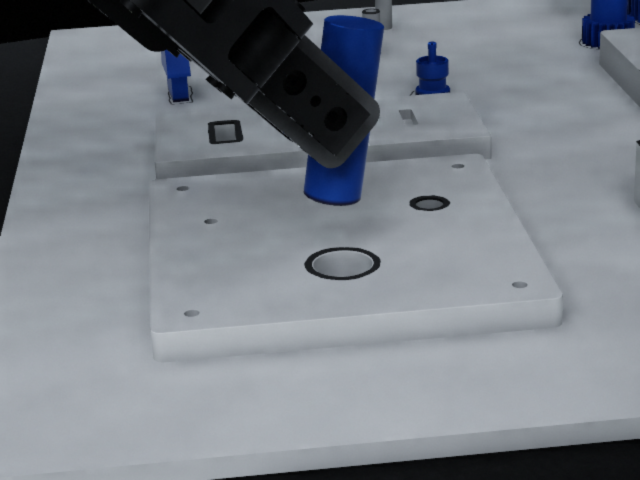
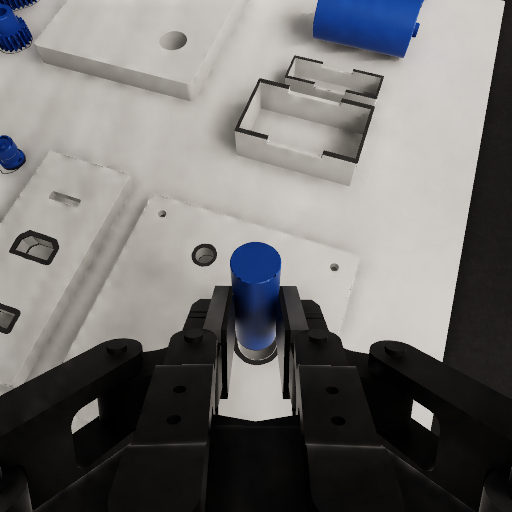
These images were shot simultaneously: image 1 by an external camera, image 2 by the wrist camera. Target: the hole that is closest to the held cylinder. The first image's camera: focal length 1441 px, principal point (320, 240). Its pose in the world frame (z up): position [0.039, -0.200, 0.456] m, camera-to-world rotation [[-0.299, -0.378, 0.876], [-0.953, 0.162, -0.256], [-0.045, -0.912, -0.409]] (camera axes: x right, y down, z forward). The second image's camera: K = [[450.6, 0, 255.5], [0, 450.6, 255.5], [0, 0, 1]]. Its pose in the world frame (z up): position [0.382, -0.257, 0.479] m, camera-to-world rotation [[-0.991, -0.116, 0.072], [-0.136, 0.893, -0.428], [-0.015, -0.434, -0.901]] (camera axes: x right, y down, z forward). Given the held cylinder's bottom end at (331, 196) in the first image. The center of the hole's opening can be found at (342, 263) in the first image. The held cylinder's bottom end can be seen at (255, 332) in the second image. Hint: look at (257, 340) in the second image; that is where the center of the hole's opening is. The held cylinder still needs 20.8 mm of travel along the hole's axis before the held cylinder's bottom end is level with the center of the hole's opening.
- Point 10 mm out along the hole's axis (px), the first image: (341, 230)
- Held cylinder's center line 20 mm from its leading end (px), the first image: (340, 127)
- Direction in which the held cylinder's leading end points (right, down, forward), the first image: [-0.12, 0.93, 0.35]
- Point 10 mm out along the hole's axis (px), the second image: (257, 334)
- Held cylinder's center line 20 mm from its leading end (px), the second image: (255, 307)
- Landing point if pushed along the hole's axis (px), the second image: (256, 345)
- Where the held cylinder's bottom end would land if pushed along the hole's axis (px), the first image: (335, 264)
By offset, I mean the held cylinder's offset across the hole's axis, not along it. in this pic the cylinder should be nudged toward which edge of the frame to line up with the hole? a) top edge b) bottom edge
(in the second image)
a
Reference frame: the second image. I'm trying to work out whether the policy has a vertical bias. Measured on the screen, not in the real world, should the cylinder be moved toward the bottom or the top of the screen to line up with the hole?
Top
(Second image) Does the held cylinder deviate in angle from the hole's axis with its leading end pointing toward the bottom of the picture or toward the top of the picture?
Down
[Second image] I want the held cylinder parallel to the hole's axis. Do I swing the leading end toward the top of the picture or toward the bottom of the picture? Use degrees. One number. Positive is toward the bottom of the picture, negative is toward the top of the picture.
-10
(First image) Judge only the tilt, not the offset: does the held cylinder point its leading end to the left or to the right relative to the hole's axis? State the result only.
Left
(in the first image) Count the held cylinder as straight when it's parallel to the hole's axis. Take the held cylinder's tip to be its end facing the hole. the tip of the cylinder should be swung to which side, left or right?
right
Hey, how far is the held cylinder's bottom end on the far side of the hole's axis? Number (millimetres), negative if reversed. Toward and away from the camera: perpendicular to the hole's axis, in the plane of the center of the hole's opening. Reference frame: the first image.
-0.6
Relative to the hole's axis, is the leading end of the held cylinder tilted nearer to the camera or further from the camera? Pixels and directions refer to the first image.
Nearer
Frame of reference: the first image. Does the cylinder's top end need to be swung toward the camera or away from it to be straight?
The top end needs to be swung toward the camera.
